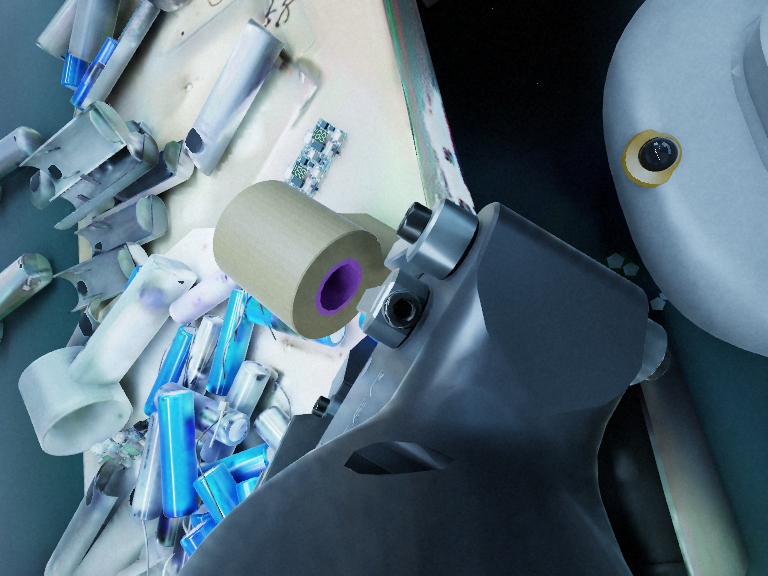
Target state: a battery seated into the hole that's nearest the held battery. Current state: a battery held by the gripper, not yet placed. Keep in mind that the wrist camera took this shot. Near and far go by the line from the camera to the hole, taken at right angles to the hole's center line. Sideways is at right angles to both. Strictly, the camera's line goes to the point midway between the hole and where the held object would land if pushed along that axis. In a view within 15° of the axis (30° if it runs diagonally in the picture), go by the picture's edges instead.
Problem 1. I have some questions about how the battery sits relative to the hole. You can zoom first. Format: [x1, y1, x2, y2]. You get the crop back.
[290, 240, 400, 350]
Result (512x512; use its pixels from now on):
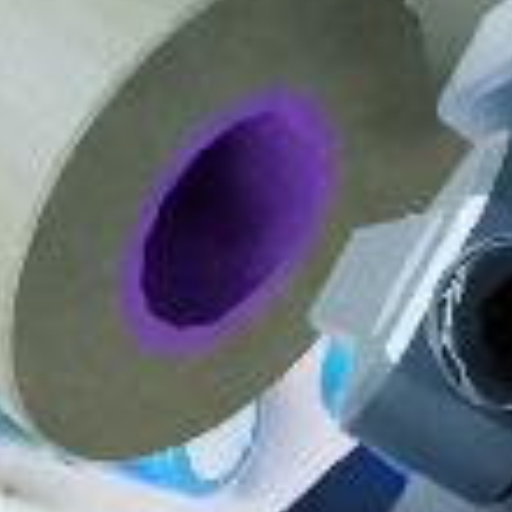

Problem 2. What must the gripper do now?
Swing the battery's tail end 4° towards the camera, pivoting on its leading end. Move the battery 2.7 mm towards the camera. Then push it straight in.

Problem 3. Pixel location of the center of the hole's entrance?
(235, 220)

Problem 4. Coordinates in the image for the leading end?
(388, 323)

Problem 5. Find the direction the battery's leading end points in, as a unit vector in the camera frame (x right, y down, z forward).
[-0.74, -0.53, 0.42]

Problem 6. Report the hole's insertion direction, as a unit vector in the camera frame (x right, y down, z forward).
[-0.73, -0.48, 0.48]

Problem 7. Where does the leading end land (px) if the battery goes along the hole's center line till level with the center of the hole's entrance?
(251, 227)

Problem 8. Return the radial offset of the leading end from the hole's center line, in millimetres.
2.8
